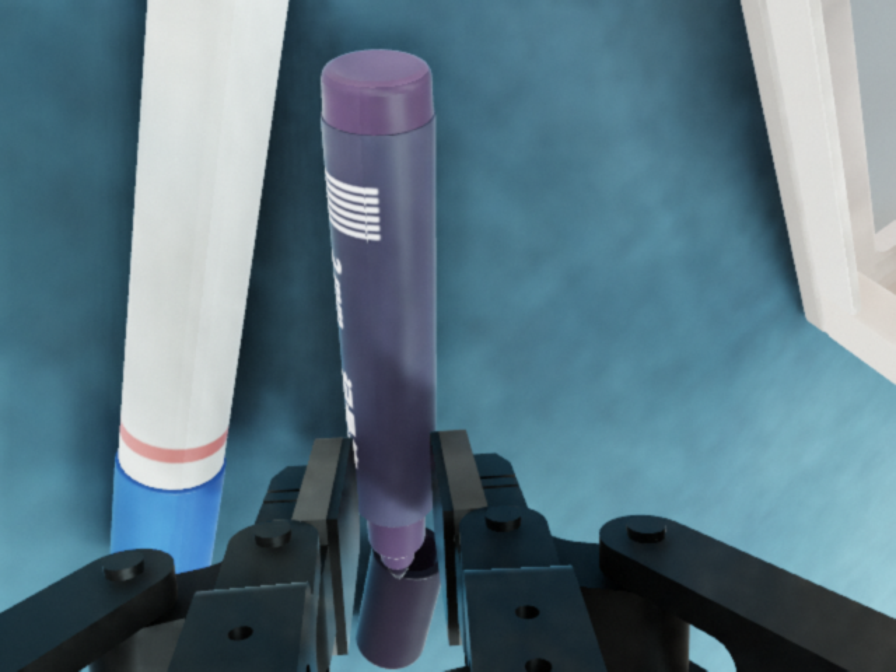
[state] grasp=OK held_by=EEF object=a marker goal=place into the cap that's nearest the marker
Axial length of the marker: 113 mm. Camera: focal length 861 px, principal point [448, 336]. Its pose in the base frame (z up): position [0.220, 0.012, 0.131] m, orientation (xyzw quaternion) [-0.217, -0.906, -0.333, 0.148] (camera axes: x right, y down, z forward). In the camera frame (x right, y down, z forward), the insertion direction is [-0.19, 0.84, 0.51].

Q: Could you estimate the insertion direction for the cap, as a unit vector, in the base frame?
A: [0.51, 0.86, 0.00]
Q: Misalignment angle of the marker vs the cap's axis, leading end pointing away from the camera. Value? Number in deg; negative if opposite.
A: 7
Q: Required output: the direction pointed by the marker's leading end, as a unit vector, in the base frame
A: [0.32, 0.95, -0.02]
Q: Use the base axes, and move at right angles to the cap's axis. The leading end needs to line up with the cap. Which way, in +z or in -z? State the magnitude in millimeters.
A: 7 mm -z
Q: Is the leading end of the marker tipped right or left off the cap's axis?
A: right
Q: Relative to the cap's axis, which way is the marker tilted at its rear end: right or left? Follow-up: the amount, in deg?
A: 9° left
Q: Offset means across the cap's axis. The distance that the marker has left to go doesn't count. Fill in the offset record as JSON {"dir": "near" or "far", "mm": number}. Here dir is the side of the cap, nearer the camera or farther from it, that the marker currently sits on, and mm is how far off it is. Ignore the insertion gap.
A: {"dir": "near", "mm": 10}
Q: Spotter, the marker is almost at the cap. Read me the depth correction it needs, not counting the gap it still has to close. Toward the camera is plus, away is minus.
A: -10 mm
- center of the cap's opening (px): [410, 549]
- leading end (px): [398, 576]
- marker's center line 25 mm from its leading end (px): [395, 498]
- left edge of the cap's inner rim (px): [383, 543]
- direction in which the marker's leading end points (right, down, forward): [-0.01, 0.80, 0.60]
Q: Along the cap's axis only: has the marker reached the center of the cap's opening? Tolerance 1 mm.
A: yes
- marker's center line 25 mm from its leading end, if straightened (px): [417, 490]
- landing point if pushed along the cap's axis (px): [397, 578]
